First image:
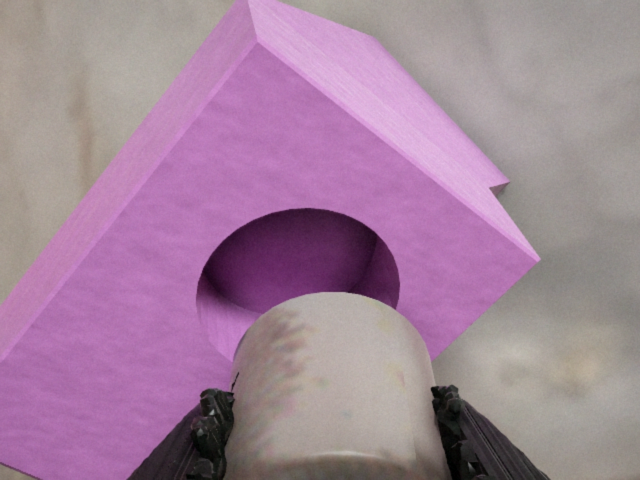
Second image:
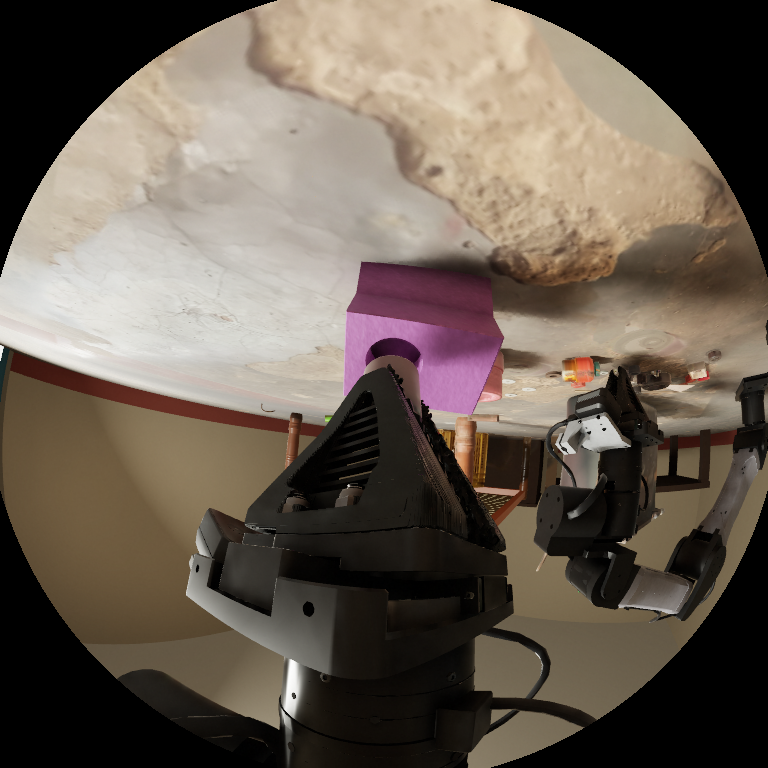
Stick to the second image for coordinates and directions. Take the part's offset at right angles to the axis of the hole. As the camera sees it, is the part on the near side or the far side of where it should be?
the near side
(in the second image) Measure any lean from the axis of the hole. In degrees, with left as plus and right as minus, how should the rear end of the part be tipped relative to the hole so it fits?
+4°
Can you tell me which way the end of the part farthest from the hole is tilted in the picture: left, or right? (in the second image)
Right
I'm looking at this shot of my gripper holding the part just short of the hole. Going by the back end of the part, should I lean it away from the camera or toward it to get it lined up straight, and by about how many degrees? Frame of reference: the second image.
Toward the camera, 6°
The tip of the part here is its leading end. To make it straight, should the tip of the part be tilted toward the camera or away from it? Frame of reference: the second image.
The tip should be tilted 6° away from the camera.
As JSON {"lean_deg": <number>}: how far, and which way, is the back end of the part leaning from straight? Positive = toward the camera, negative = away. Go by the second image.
{"lean_deg": -6}
